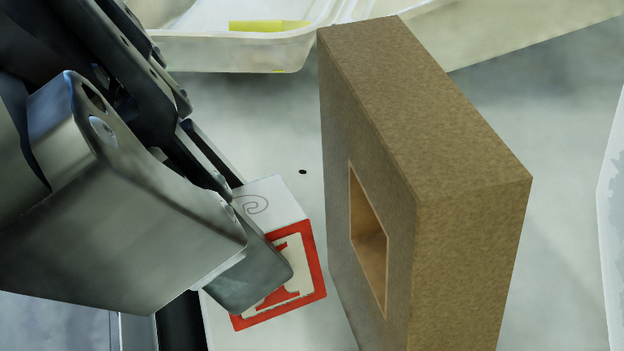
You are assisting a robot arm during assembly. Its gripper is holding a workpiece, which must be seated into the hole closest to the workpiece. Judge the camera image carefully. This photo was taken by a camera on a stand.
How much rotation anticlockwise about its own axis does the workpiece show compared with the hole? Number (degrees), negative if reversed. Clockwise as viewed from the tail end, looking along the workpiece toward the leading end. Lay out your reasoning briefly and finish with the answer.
Across its leading end, its midline runs from (293, 193) to (311, 269)
Matched to the hole, that would run from (296, 197) to (308, 263)
So it's rolled about 10° anticlockwise
So: +10

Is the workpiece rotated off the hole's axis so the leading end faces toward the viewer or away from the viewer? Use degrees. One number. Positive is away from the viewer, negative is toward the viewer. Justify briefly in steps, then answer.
If it were straight, the workpiece would be seen about 82° from end-on
It's seen about 81° from end-on
Its tail end leans 82 - 81 = 1° toward the viewer, so its leading end points away from the viewer
So: +1

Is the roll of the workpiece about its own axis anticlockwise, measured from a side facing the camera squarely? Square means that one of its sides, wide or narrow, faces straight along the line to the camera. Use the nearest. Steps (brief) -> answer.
Across its leading end, its midline runs from (293, 193) to (311, 269)
Square to the camera, that would run from (286, 187) to (319, 277)
So it's rolled about 36° clockwise
So: no

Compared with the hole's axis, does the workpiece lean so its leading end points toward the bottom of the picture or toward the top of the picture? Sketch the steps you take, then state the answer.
Leading end at (302, 232)
10 mm back along its center line: (272, 243)
If it were straight, that would be at (271, 239)
The difference has a component of 4.3 px toward the bottom of the picture
At about 3.29 px/mm, that's 4.3 / 3.29 = 1.3 mm
Its tail end leans asin(1.3 / 10) = 7° that way, so its leading end points toward the top of the picture
So: up

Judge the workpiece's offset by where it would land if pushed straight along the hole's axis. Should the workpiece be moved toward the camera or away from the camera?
toward the camera

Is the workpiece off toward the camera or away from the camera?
away from the camera
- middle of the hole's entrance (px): (367, 239)
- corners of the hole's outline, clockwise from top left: (349, 164), (387, 238), (384, 315), (351, 240)
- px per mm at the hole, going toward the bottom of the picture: 3.5
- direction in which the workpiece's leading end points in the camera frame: [0.93, -0.32, 0.19]
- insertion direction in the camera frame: [0.97, -0.20, 0.17]
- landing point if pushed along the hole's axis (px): (351, 221)
